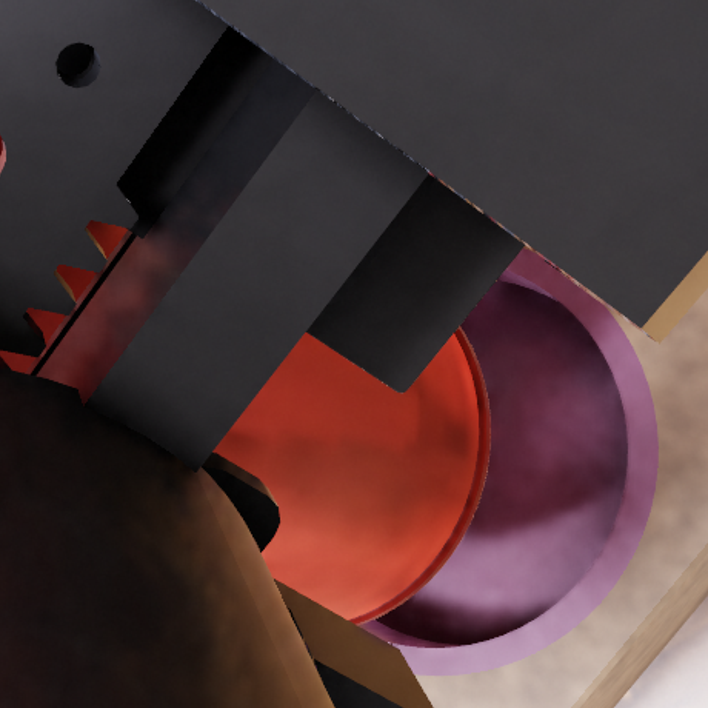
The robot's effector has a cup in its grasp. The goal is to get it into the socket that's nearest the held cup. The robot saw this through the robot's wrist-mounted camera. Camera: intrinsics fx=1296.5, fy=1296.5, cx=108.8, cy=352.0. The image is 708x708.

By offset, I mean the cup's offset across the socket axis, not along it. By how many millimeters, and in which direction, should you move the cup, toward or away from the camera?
14.3 mm toward the camera
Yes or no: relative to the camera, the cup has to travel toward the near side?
Yes
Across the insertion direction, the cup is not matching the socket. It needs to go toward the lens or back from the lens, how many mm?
Toward the lens, 14.3 mm.
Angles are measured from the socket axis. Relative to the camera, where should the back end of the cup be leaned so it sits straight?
Toward the camera
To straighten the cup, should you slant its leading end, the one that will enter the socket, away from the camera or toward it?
away
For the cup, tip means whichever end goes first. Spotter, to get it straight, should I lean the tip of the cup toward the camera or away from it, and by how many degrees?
Away from the camera, 5°
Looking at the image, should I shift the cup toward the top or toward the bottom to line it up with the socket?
Shift it toward the top of the image.
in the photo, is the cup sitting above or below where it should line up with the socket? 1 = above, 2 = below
2
